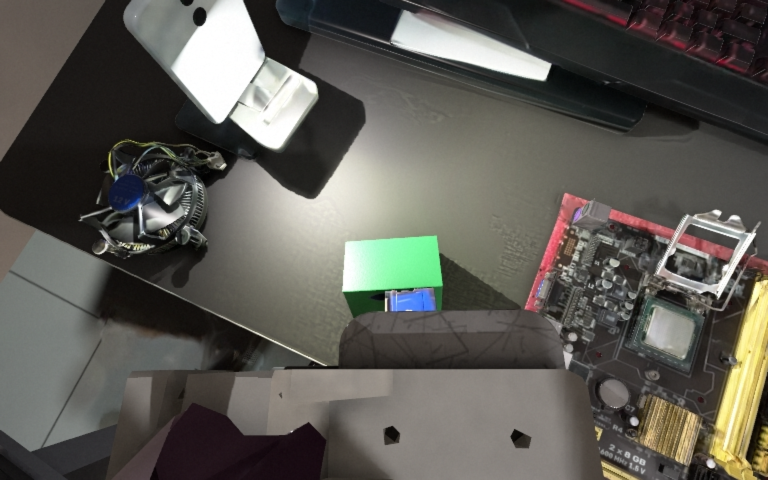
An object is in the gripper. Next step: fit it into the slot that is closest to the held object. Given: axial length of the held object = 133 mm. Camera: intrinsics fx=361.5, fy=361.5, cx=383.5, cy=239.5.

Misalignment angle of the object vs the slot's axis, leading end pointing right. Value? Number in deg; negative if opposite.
+0.4
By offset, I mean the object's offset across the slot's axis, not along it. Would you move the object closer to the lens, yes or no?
No
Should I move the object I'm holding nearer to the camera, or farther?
I should move it farther.
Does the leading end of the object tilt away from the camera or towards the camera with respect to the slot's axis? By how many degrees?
14.5° away
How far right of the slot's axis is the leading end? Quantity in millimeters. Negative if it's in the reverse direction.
+9.4
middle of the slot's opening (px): [396, 296]
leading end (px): [409, 290]
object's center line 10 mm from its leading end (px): [410, 302]
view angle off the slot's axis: 62.2°
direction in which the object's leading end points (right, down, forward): [0.01, -0.63, 0.78]
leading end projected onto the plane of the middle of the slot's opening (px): [409, 286]
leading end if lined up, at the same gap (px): [396, 300]
